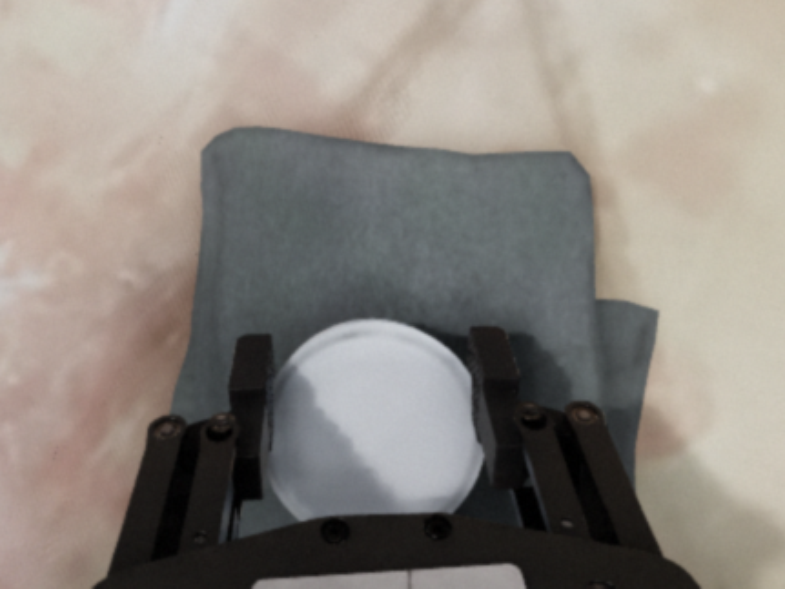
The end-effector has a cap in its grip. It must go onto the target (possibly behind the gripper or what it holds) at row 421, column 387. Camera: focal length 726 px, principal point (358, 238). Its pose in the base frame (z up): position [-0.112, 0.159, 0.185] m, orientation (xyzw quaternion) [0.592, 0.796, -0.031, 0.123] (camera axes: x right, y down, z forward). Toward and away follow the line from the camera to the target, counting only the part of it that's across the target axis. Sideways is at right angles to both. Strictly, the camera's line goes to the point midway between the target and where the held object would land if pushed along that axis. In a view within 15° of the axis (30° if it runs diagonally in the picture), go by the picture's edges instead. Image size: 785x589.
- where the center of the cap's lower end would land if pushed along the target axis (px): (384, 400)

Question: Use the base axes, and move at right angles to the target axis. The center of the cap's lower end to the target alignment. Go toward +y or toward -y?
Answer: +y

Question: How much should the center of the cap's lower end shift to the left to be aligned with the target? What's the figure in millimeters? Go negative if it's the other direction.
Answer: -3.6

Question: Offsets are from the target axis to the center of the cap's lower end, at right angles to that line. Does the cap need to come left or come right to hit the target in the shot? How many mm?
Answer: Right, 3.6 mm
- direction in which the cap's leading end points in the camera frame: [-0.03, -0.05, 1.00]
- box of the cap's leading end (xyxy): [267, 318, 473, 522]
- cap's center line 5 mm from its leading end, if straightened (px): (366, 428)
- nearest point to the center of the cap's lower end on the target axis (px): (375, 443)
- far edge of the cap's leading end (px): (321, 511)

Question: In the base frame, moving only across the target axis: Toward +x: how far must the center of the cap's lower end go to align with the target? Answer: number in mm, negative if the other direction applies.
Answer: 4.9
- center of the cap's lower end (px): (371, 421)

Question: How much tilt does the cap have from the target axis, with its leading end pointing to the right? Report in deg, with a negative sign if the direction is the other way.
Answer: -12.1
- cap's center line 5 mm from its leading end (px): (372, 427)

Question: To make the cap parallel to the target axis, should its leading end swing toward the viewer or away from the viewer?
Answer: toward

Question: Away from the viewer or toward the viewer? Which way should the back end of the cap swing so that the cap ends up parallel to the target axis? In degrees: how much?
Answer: 10.0° away

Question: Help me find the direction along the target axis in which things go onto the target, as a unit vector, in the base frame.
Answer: [0.00, 0.00, -1.00]

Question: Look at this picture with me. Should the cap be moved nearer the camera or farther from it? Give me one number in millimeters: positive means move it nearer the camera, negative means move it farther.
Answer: -4.2 mm

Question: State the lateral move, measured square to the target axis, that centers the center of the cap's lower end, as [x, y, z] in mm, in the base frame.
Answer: [4.9, 2.5, 0.0]
